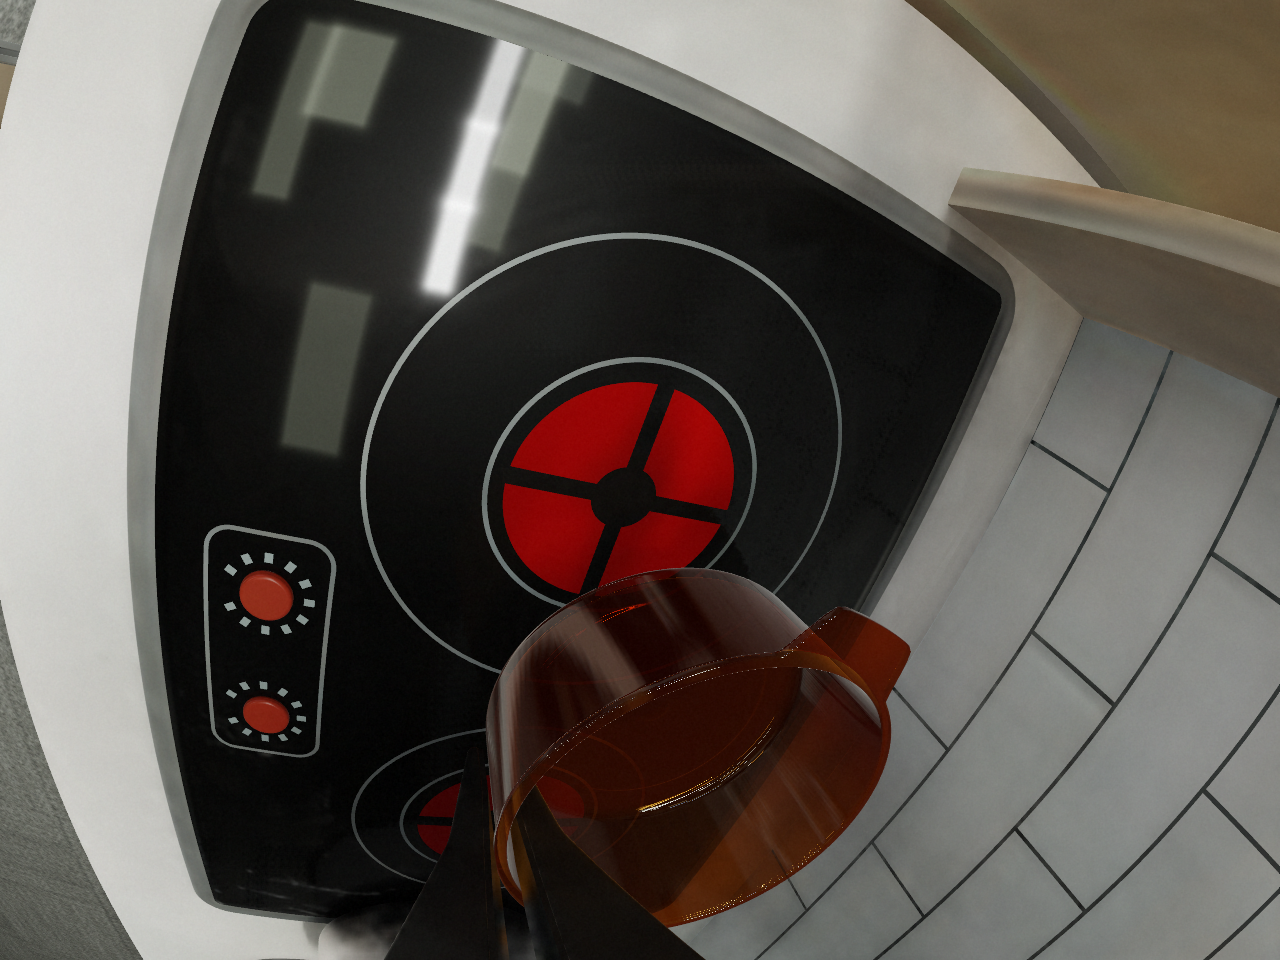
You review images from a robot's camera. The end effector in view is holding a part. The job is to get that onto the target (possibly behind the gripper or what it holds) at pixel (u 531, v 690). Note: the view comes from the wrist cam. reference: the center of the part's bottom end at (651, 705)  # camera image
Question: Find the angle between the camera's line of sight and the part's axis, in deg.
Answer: 46°
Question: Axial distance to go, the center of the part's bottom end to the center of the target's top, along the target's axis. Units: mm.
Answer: 12.5 mm
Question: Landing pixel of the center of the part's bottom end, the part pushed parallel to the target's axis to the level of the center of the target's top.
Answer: (635, 672)
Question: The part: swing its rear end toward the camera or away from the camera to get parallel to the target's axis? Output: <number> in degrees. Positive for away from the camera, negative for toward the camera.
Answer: 5
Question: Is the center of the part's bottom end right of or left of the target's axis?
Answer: Right
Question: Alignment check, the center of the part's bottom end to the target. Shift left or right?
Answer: Left
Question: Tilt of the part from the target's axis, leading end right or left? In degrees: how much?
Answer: 0°
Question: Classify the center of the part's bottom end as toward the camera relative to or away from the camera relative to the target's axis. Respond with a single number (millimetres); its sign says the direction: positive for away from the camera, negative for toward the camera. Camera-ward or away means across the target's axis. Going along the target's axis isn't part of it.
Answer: 6.1
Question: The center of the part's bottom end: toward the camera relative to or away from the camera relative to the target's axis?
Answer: Away
